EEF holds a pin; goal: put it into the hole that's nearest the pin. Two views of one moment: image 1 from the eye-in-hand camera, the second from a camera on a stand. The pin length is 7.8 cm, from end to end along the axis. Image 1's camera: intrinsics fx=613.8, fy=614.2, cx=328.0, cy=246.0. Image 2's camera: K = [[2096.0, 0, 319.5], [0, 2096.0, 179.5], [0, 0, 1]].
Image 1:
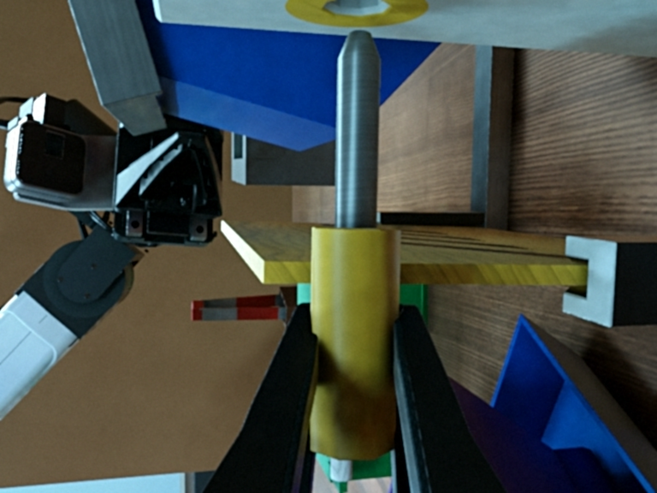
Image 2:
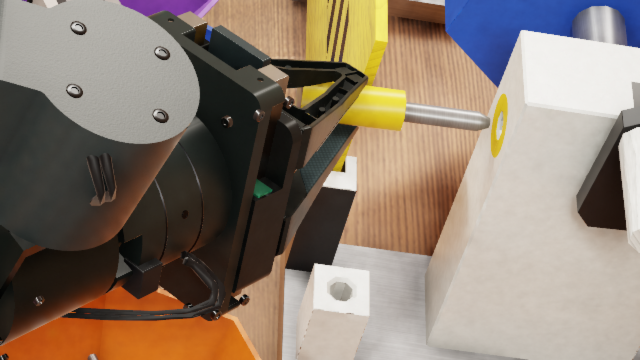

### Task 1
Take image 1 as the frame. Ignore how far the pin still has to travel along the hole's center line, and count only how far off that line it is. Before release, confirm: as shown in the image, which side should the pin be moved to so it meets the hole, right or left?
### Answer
Left

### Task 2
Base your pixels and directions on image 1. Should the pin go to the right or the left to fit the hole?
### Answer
It should go to the left.

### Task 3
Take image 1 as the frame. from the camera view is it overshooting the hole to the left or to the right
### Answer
to the right

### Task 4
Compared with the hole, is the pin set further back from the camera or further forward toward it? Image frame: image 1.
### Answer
Further back

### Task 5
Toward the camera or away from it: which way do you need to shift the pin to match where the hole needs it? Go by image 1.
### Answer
Toward

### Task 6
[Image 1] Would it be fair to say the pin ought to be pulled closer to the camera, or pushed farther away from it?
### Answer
pulled

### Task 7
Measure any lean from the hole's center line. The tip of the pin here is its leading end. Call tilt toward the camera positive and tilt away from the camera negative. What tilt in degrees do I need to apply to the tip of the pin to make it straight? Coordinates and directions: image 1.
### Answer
+1.7°
